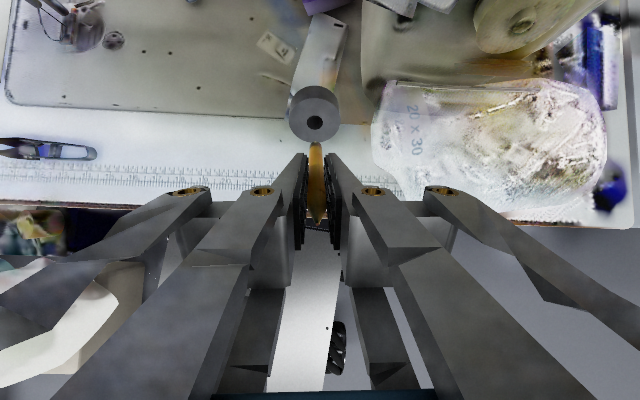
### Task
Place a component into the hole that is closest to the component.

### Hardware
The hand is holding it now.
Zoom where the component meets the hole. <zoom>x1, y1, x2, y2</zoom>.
<zoom>260, 90, 360, 190</zoom>
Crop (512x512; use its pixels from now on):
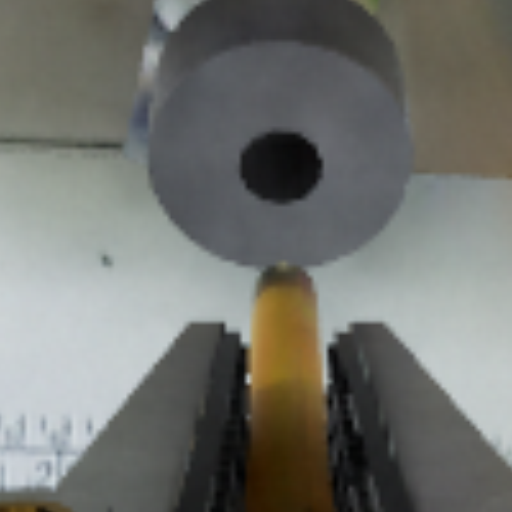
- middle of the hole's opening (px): (280, 168)
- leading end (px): (284, 293)
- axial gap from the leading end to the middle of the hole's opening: 23.8 mm
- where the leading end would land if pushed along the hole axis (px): (283, 208)
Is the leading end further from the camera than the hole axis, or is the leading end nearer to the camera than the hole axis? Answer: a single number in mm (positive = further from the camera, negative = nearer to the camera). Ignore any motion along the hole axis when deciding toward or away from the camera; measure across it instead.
9.1
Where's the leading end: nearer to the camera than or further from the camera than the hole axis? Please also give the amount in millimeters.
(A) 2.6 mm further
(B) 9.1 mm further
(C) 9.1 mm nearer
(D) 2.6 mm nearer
B
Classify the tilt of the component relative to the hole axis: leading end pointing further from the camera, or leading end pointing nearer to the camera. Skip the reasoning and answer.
further
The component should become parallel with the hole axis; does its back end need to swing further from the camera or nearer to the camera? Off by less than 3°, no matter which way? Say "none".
further
